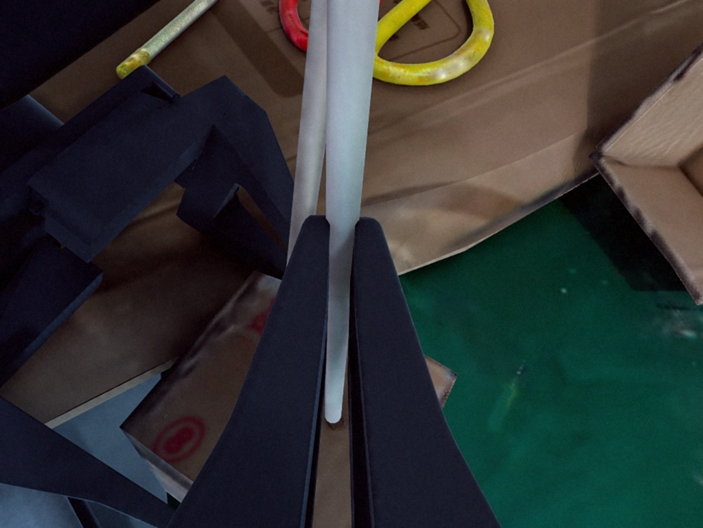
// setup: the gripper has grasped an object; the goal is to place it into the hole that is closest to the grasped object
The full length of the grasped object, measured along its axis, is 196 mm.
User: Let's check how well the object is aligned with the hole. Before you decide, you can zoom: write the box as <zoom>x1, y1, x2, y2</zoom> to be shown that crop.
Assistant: <zoom>280, 350, 380, 450</zoom>
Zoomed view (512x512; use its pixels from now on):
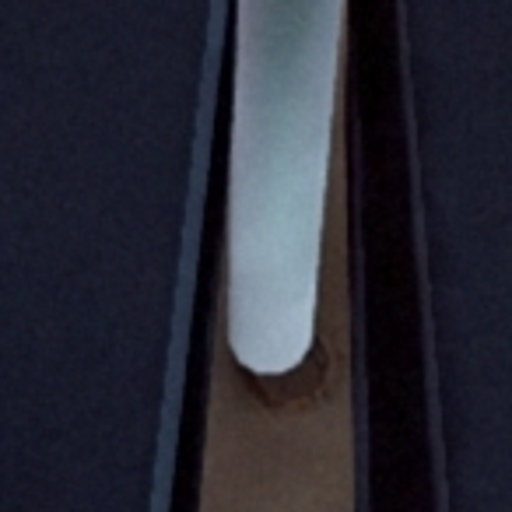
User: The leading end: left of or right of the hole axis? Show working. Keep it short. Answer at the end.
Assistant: Leading end at [269, 335], hole at [290, 362]
Gap along the axis ≈ 4.9 mm
Pushed straight in, it lands at [264, 362]
Its miss has a component of 25.7 px left
Scale that way ≈ 16.97 px/mm
Offset = 25.7 / 16.97 = 1.5 mm
Final answer: Left
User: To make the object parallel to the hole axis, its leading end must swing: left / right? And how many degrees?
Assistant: Left, 2°
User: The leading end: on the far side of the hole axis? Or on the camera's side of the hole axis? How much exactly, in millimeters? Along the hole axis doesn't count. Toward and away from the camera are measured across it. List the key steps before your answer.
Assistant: Leading end at [269, 335], hole at [290, 362]
Gap along the axis ≈ 4.9 mm
Pushed straight in, it lands at [264, 362]
Its miss has a component of 5.9 px towards the camera
Scale that way ≈ 16.71 px/mm
Offset = 5.9 / 16.71 = 0.4 mm
Final answer: Camera's side, 0.4 mm
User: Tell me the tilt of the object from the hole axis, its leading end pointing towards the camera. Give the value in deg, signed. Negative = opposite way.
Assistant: -4
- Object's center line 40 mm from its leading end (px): [280, 109]
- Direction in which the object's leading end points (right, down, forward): [-0.04, 0.49, 0.87]
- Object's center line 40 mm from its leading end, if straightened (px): [330, 54]
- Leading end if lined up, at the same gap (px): [296, 335]
